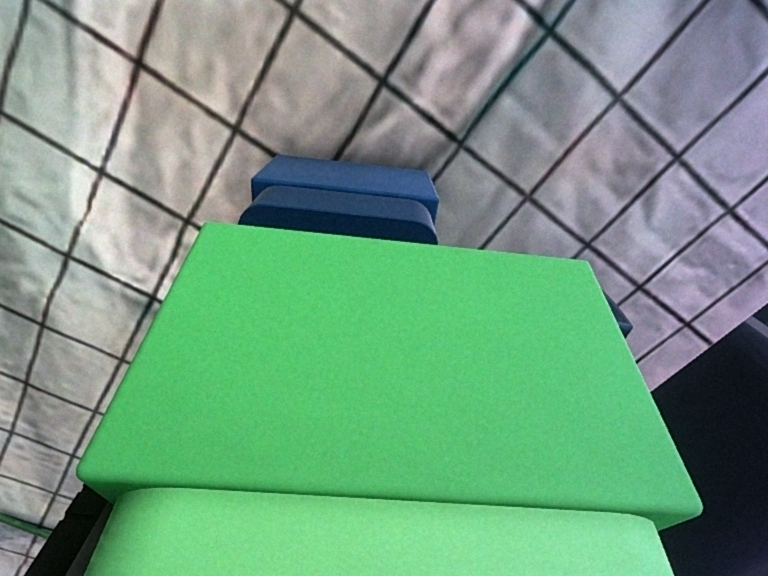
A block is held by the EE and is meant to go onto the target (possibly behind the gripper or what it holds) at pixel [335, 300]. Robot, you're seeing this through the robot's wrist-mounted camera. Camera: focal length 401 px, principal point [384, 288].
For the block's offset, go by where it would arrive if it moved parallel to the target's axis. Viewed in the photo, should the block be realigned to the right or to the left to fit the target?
Left
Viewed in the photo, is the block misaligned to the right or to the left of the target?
Right
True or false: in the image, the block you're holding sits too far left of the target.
False
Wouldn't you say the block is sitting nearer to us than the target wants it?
Yes
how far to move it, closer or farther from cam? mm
farther, 15 mm
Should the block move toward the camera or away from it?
away
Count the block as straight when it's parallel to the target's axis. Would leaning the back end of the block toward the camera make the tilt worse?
No
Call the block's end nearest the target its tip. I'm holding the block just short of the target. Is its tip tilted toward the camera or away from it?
Toward the camera.
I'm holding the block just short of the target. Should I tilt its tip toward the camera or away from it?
Away from the camera.
